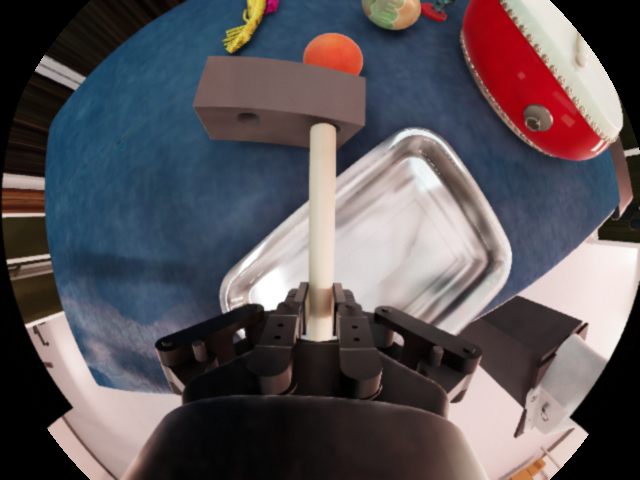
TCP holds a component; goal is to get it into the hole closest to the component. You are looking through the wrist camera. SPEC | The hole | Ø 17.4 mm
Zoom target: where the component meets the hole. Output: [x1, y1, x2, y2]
[230, 80, 360, 210]
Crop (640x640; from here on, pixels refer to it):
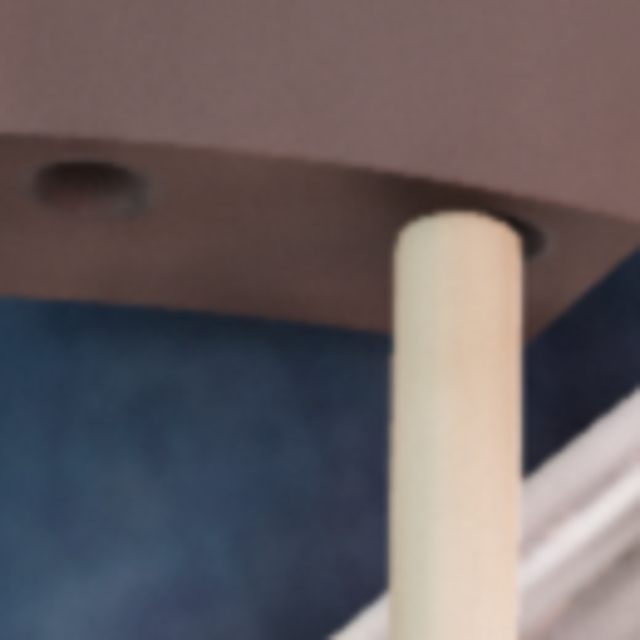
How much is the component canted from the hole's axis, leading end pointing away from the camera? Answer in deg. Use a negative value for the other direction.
-5
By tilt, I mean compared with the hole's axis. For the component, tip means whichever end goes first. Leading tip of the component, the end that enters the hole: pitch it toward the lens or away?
Away
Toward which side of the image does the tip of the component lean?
Left
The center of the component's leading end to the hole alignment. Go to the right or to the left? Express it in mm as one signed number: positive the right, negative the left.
+3.6
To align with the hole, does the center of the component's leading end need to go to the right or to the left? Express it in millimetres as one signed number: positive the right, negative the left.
+3.6
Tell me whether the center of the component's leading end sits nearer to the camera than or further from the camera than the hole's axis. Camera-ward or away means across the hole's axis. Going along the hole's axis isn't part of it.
nearer
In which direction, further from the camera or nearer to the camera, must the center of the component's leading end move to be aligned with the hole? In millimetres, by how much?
further, 9.1 mm
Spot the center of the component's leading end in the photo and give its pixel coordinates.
[458, 224]
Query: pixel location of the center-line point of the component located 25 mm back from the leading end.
[456, 404]
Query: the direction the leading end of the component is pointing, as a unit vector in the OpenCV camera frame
[0.01, -0.99, -0.16]
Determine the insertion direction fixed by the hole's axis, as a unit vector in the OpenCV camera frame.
[0.07, -1.00, -0.06]
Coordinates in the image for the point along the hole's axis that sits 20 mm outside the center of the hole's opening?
[474, 369]
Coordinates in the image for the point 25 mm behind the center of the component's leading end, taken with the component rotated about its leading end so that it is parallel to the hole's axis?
[444, 399]
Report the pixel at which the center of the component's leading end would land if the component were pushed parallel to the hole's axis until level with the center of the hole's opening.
[459, 209]
